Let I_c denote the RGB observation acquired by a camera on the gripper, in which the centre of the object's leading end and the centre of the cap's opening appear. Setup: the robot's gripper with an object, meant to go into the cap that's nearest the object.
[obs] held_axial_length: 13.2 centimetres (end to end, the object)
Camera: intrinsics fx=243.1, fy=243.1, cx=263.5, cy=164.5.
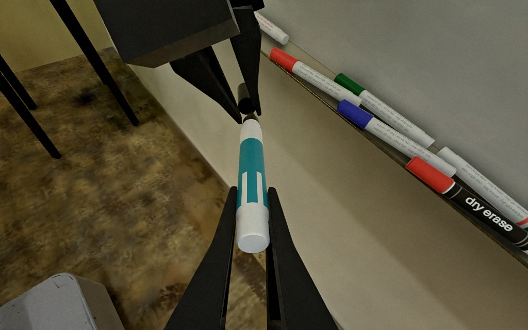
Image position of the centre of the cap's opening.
(247, 106)
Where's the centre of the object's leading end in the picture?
(250, 112)
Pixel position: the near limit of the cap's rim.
(246, 99)
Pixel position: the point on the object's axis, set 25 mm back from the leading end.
(251, 126)
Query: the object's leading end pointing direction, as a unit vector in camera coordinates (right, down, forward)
[-0.05, -0.60, 0.80]
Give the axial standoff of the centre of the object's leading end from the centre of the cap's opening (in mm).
22.0
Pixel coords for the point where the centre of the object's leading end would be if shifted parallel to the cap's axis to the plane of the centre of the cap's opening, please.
(249, 101)
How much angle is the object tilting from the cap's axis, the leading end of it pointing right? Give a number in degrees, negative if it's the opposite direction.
4
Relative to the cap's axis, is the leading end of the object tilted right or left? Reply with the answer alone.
Right
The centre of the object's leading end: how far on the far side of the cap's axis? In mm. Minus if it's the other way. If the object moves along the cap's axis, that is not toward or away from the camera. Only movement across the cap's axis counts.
-5.2
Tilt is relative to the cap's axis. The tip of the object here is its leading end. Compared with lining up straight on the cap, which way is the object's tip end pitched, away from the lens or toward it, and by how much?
Away from the lens, 4°
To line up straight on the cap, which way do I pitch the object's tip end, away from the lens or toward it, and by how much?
Toward the lens, 4°
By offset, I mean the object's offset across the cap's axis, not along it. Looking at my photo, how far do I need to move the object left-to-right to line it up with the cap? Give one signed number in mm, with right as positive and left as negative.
-2.4 mm
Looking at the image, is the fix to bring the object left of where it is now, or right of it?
The fix is to bring it left.
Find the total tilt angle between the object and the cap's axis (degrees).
5
